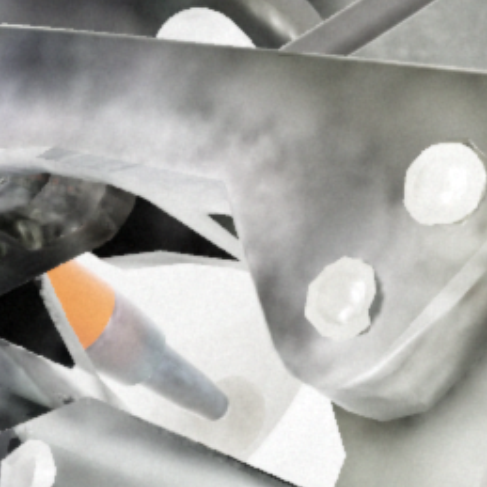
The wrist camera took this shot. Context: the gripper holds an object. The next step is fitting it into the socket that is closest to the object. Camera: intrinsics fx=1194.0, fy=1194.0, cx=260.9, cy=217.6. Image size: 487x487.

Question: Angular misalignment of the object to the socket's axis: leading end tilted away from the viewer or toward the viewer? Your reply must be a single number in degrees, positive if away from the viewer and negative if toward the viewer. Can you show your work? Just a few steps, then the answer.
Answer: Leading end at (225, 412)
30 mm back along its center line: (109, 334)
If it were straight, that would be at (124, 359)
The difference has a component of 28.0 px away from the viewer
At about 4.86 px/mm, that's 28.0 / 4.86 = 5.8 mm
Its tail end leans asin(5.8 / 30) = 11° that way, so its leading end points toward the viewer
Answer: -11
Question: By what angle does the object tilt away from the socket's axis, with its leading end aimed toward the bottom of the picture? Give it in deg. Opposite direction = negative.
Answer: 4
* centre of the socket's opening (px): (229, 415)
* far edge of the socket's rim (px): (199, 400)
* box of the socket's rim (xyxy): [193, 375, 265, 456]
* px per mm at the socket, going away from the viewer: 4.7
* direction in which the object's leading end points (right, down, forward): [0.59, 0.51, 0.63]
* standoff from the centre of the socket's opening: 1.2 mm
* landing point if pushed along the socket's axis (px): (228, 414)
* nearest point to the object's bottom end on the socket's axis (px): (225, 414)
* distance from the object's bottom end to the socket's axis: 0.3 mm
